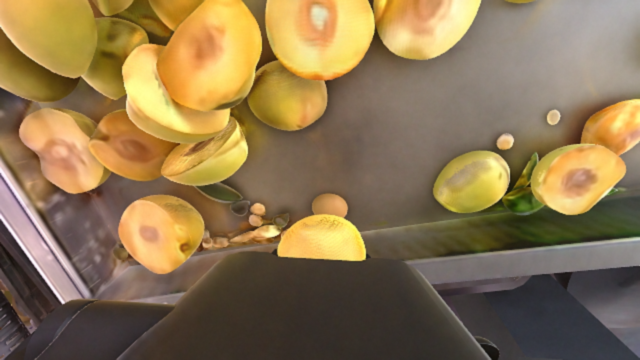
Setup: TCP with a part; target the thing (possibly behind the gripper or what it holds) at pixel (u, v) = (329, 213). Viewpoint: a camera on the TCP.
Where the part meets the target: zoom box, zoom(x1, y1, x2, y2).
zoom(240, 150, 420, 330)
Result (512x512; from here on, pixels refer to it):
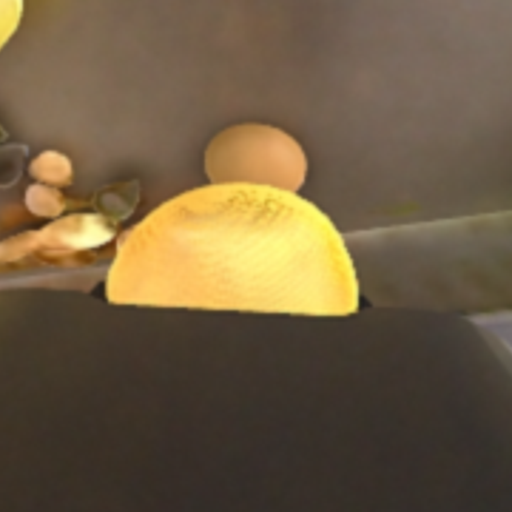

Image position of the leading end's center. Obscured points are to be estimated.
(236, 309)

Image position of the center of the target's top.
(254, 181)

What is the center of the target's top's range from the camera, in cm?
23.1 cm

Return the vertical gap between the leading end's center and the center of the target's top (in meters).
0.0704

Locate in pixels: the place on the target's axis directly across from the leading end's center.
(247, 338)

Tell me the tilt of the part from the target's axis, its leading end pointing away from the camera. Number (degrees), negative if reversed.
4

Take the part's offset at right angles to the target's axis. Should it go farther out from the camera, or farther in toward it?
Farther out from the camera, 7.8 mm.

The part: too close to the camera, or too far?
Too close

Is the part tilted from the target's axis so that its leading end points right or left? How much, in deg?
1 degree left
